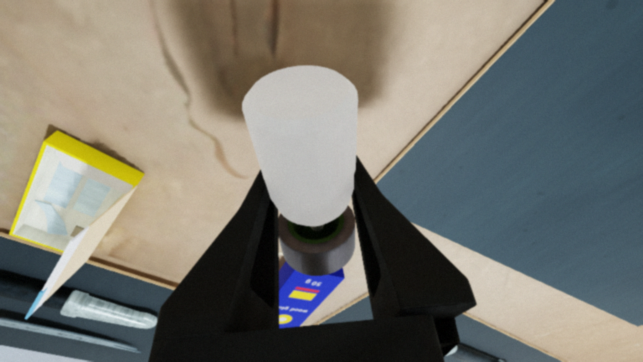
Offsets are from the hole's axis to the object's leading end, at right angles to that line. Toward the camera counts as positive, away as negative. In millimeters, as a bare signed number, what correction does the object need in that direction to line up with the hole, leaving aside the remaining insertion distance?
-4.1

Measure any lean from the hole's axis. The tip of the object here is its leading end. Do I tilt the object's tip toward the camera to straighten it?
Yes.
